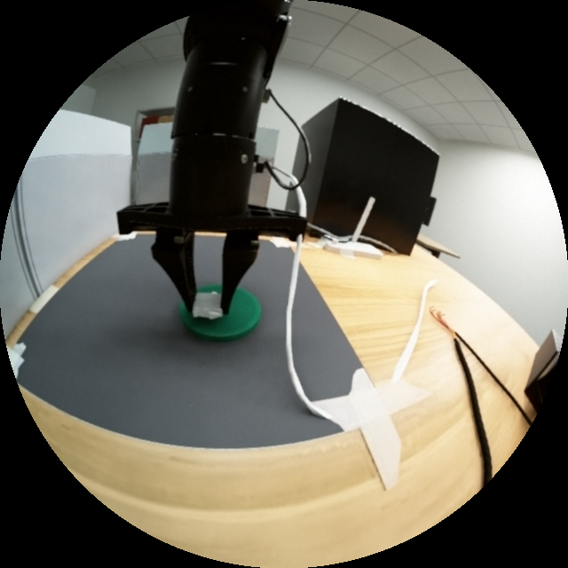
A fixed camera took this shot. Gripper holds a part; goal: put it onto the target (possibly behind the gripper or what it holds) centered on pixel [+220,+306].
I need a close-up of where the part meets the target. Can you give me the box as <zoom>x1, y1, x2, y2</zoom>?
<zoom>100, 220, 320, 440</zoom>
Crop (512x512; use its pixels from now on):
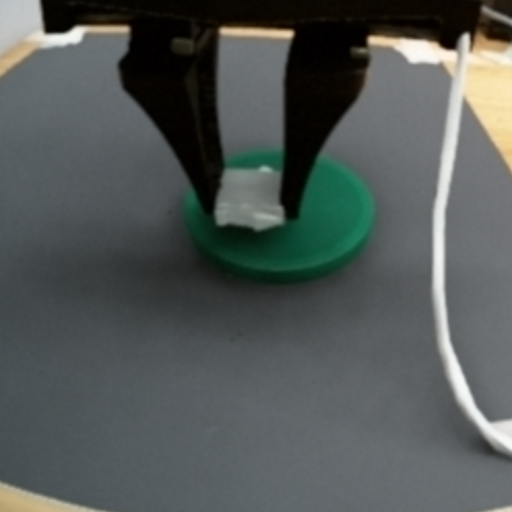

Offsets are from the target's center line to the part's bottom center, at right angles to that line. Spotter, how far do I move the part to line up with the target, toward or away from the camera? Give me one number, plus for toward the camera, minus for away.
-15.9 mm

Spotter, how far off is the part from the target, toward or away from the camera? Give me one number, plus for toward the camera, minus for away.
+15.9 mm

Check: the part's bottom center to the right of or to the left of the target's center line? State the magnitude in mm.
left, 11.0 mm

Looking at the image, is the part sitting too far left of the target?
Yes

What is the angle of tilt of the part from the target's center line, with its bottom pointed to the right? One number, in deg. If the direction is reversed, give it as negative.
0.5

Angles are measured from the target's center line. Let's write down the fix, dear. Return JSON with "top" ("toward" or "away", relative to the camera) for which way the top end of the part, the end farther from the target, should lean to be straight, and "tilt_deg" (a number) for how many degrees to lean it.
{"top": "away", "tilt_deg": 3.4}
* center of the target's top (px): (278, 199)
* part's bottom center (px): (253, 204)
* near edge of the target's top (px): (284, 270)
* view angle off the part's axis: 48.2 deg
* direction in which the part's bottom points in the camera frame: [-0.19, 0.82, 0.54]
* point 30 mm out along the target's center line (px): (278, 142)
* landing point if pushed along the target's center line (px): (254, 223)
